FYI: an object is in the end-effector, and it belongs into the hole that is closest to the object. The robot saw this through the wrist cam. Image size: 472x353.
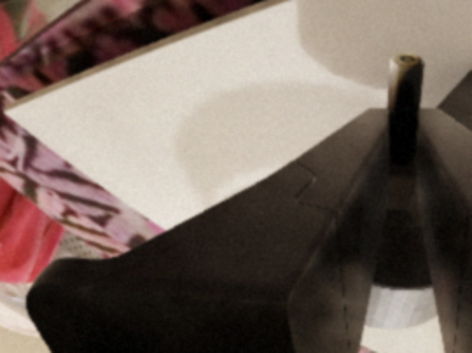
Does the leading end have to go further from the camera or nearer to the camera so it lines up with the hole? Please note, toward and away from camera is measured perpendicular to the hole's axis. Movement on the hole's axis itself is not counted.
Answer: Nearer
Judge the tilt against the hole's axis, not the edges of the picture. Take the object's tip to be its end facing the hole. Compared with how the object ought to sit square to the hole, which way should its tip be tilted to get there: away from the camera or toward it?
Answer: Away from the camera
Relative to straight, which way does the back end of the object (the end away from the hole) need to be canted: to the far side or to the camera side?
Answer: Camera side
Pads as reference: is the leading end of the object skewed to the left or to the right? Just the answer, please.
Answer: Left
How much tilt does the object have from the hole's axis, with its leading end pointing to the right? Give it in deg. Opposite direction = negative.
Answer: 7
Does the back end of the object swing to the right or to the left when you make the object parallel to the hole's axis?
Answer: Right
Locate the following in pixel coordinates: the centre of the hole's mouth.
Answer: (402, 200)
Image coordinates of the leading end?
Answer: (399, 159)
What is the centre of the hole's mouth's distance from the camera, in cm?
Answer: 13.3 cm
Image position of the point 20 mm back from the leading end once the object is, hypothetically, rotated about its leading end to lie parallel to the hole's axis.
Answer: (413, 99)
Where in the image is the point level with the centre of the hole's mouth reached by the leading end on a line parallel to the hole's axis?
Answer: (395, 174)
